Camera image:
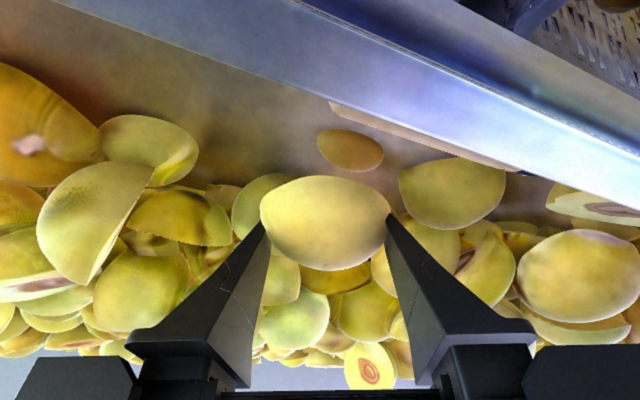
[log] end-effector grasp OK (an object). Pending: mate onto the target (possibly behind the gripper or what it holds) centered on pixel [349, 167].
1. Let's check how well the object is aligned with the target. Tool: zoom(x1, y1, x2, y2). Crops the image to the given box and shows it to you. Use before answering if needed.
zoom(270, 120, 450, 300)
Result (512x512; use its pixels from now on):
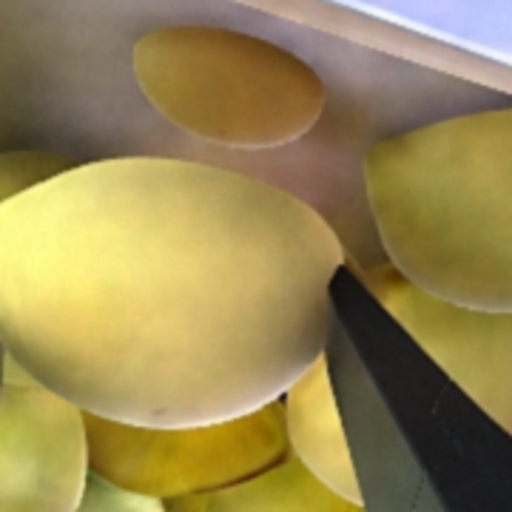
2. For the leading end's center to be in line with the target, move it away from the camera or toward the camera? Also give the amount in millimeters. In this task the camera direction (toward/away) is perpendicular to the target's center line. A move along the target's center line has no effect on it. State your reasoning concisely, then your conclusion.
Leading end at (160, 266), target at (225, 134)
Gap along the axis ≈ 26.8 mm
Pushed straight on, it lands at (172, 138)
Its miss has a component of 8.4 px away from the camera
Scale that way ≈ 2.44 px/mm
Offset = 8.4 / 2.44 = 3.4 mm
Answer: 3.4 mm toward
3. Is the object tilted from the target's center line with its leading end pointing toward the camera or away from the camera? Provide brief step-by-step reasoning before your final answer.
If it were straight, the object would be seen about 70° from end-on
It's seen about 58° from end-on
Its tail end leans 70 - 58 = 12° toward the camera, so its leading end points away from the camera
Answer: Away
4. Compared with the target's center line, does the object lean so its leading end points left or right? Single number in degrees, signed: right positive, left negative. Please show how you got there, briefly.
Leading end at (160, 266)
20 mm back along its center line: (165, 364)
If it were straight, that would be at (150, 372)
The difference has a component of 14.9 px right
At about 5.73 px/mm, that's 14.9 / 5.73 = 2.6 mm
Its tail end leans asin(2.6 / 20) = 7° that way, so its leading end points left
Answer: -7
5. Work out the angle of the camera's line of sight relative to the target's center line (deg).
62
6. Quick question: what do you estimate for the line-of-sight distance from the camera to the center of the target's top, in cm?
17.7 cm
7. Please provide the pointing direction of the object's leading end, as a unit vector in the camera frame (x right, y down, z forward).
[-0.04, -0.82, 0.57]
